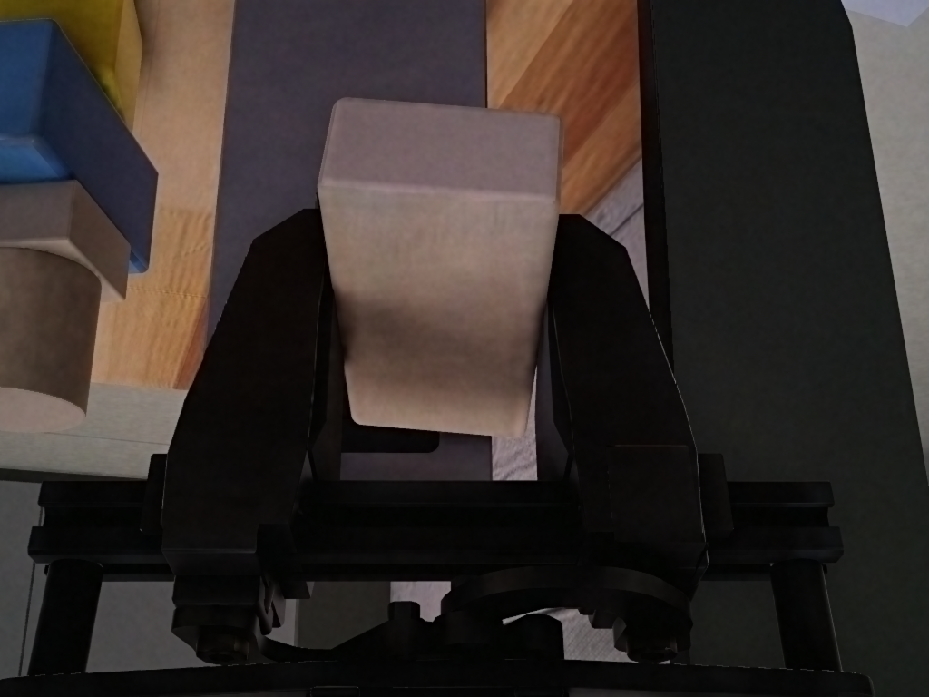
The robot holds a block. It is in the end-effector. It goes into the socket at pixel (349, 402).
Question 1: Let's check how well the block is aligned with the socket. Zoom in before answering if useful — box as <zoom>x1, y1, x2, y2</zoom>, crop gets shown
<zoom>130, 0, 710, 580</zoom>
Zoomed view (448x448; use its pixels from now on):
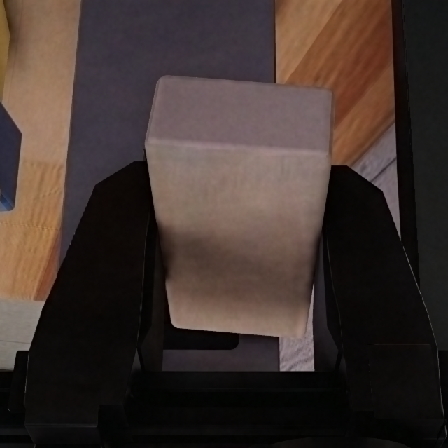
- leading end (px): (241, 304)
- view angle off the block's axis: 29.0°
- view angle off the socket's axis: 18.9°
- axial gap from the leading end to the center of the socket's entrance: 2.2 mm
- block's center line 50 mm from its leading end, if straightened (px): (242, 204)
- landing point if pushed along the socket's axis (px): (241, 307)
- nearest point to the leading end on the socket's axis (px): (168, 307)
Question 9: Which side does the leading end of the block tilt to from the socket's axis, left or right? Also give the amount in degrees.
left, 1.1°
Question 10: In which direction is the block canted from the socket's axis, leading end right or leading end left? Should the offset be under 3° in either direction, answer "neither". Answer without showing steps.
neither
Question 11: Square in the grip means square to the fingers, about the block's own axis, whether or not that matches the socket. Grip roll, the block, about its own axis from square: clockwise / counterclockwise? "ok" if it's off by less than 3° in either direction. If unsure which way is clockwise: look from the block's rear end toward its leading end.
clockwise
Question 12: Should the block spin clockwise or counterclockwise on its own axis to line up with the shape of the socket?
counterclockwise
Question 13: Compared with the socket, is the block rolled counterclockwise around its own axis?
no
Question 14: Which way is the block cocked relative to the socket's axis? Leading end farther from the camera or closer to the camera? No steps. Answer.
closer
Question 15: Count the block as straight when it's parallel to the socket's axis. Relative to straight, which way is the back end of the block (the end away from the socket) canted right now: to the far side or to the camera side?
Far side
